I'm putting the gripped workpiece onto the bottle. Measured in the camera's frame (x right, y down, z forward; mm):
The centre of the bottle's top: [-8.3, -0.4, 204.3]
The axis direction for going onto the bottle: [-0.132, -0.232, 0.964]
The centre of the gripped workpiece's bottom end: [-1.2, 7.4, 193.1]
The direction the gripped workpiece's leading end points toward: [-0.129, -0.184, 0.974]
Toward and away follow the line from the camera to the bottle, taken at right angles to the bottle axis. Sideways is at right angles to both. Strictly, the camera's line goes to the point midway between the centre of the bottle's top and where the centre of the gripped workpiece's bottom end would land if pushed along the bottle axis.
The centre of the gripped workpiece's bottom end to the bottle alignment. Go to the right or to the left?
Left
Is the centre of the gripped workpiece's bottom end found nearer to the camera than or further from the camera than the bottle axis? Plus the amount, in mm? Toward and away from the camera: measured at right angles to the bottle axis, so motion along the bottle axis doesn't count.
Further, 6.6 mm
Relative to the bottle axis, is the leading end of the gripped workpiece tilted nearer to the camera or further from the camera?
Further
